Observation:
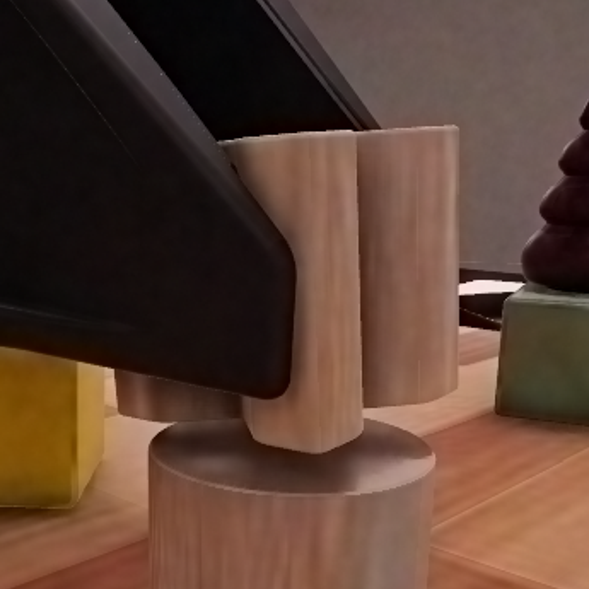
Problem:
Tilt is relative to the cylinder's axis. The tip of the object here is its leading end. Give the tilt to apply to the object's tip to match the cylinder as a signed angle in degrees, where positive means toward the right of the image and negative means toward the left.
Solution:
-4°
